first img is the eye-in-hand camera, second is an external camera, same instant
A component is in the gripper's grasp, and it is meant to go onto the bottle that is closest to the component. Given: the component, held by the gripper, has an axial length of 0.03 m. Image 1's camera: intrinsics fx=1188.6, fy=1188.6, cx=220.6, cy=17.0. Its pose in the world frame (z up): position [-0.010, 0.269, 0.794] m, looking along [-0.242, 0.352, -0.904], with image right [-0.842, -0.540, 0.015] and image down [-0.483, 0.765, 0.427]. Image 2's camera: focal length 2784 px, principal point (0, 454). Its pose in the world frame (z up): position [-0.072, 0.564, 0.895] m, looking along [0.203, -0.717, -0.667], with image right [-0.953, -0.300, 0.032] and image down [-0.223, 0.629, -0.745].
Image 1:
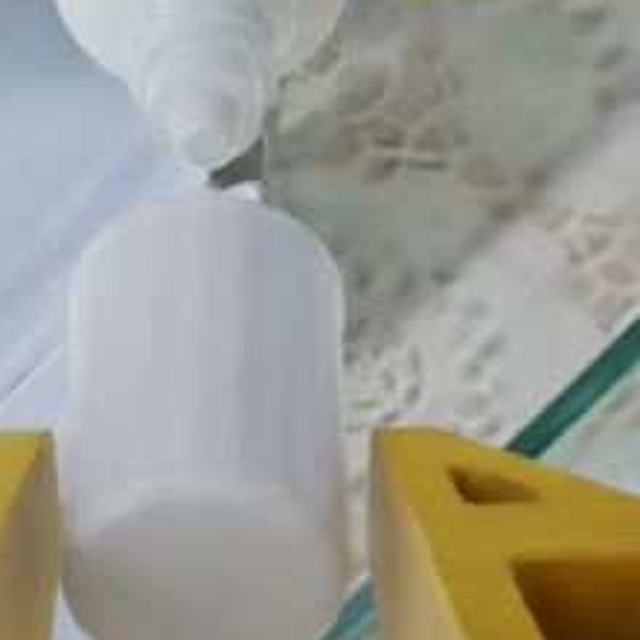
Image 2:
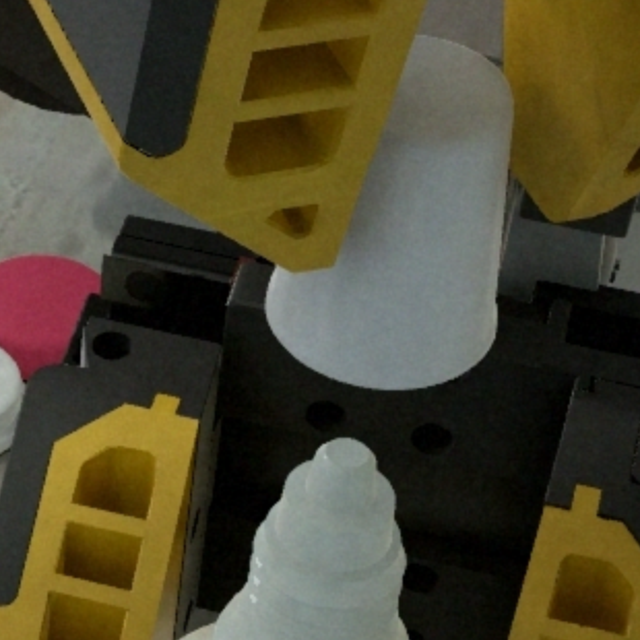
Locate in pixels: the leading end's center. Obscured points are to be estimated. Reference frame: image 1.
(206, 304)
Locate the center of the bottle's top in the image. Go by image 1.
(206, 148)
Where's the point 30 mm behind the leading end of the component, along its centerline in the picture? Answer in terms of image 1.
(205, 588)
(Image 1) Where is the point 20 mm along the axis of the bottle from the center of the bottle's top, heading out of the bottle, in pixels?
(206, 263)
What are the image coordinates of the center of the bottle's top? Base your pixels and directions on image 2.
(347, 452)
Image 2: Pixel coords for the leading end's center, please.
(379, 317)
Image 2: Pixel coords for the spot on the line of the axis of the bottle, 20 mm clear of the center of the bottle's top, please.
(368, 315)
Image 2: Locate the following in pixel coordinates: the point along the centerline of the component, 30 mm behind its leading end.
(414, 85)
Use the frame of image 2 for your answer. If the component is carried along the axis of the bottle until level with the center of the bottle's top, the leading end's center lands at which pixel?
(355, 469)
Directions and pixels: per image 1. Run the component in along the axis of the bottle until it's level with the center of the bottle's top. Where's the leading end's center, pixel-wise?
(206, 171)
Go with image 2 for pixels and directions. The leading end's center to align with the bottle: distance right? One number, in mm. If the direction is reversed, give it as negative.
-1.3
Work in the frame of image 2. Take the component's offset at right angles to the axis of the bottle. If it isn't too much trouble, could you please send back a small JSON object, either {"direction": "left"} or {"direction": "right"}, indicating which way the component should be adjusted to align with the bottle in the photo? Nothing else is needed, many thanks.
{"direction": "left"}
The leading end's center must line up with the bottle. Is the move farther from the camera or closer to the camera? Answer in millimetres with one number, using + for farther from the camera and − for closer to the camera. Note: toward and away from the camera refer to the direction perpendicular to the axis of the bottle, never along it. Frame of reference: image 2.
+2.6
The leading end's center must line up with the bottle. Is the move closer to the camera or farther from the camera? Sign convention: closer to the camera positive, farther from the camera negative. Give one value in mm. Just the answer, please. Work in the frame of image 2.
-2.6
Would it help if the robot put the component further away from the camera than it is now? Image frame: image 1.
No
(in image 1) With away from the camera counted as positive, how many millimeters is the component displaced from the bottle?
2.9 mm
